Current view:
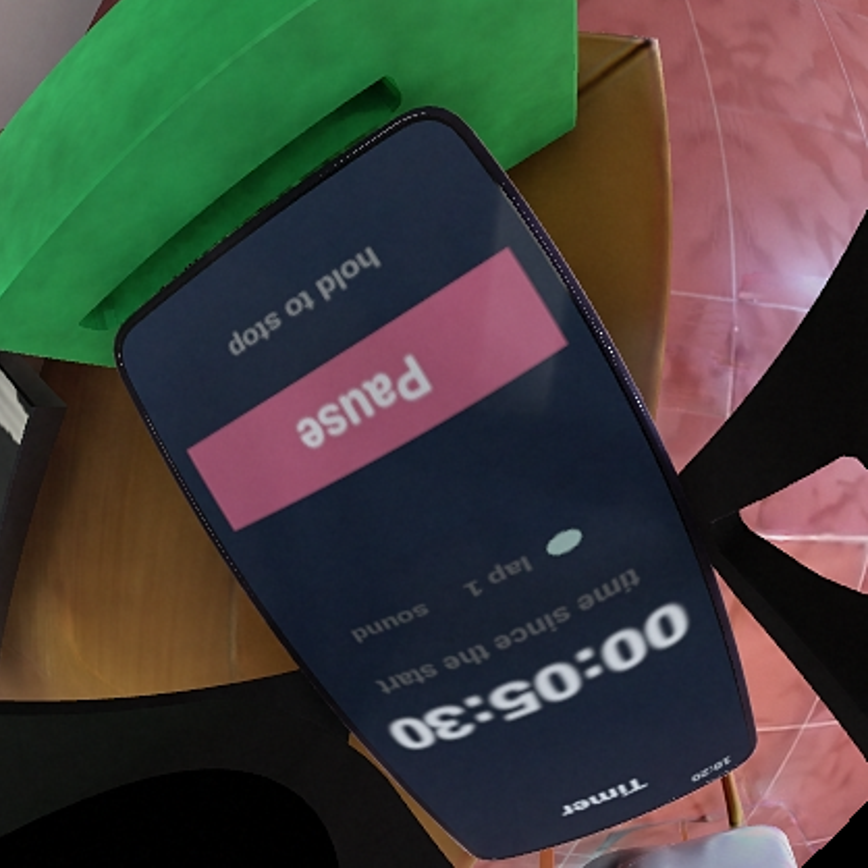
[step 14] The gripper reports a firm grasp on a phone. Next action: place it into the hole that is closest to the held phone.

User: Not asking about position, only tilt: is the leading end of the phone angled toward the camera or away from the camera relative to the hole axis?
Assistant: Toward
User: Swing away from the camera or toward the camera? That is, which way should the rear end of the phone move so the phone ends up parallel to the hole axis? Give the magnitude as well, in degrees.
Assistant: 12° toward
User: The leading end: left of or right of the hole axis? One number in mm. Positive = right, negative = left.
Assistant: 5.3
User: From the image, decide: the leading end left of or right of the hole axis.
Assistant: Right
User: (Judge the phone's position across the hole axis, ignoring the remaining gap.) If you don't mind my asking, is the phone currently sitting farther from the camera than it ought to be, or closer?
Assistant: closer
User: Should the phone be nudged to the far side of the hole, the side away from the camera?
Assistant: Yes
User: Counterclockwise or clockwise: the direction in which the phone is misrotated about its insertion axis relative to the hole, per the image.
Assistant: clockwise
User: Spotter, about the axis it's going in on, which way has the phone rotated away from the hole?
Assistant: Clockwise
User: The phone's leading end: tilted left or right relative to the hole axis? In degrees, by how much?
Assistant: 5° left
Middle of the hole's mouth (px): [222, 217]
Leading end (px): [256, 221]
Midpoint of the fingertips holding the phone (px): [505, 622]
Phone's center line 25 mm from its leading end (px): [328, 342]
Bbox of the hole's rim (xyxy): [78, 77, 401, 330]
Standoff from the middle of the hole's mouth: 5.6 mm
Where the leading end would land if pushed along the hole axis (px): [245, 199]
